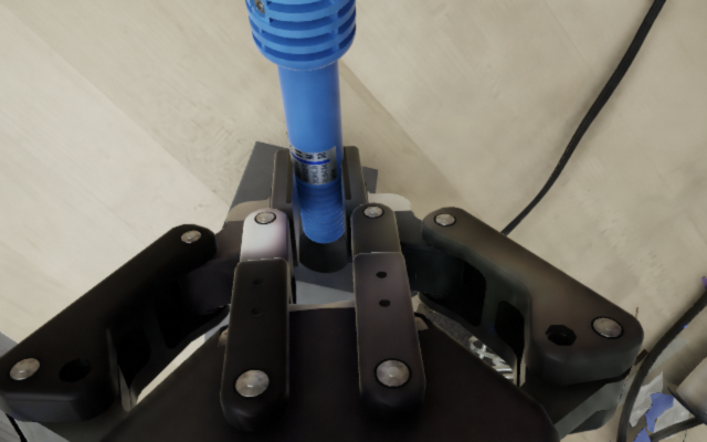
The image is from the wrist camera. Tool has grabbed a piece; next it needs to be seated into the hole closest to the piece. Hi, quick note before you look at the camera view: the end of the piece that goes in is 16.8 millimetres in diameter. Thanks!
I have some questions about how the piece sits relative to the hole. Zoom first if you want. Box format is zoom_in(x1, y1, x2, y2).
zoom_in(210, 130, 430, 350)
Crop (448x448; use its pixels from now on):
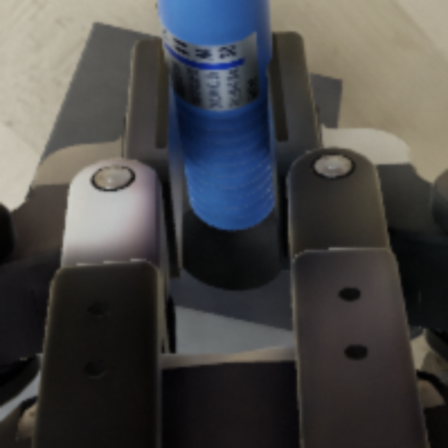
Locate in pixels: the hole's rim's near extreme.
[218, 288]
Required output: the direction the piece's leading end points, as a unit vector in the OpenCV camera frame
[0.01, 0.54, 0.84]
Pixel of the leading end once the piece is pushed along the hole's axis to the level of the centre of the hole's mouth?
[228, 213]
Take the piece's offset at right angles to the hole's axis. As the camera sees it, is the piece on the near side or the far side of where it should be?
the far side
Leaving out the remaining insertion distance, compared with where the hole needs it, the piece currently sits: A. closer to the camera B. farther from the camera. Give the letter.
B
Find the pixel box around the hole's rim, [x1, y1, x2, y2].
[171, 201, 287, 290]
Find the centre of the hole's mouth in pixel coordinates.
[229, 244]
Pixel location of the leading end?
[233, 193]
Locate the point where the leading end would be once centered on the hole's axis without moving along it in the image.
[235, 224]
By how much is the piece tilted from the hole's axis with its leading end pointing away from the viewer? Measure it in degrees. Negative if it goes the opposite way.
14
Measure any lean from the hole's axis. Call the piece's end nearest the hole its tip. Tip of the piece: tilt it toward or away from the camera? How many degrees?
Toward, 14°
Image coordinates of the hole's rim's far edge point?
[240, 204]
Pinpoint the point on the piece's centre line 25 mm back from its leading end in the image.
[225, 114]
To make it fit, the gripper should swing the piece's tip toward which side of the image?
Left
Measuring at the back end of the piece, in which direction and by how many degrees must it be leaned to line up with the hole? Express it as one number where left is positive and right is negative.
-11°
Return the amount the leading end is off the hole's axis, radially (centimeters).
0.8
